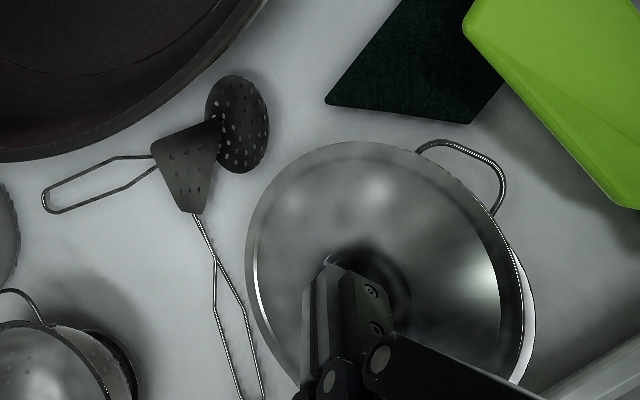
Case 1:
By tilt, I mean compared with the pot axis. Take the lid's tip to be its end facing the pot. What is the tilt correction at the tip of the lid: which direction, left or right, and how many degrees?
Left, 15.0°

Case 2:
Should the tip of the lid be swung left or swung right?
It should be swung left.

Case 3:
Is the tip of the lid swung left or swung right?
It's swung right.

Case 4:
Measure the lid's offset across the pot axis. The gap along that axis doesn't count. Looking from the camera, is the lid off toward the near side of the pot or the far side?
Near side

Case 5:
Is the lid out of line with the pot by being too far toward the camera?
Yes

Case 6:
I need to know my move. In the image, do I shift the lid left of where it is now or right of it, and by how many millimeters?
Right of it, 12 mm

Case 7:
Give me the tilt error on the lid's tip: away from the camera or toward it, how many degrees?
Toward the camera, 7.9°

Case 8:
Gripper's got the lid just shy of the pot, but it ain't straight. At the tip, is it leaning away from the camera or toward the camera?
Toward
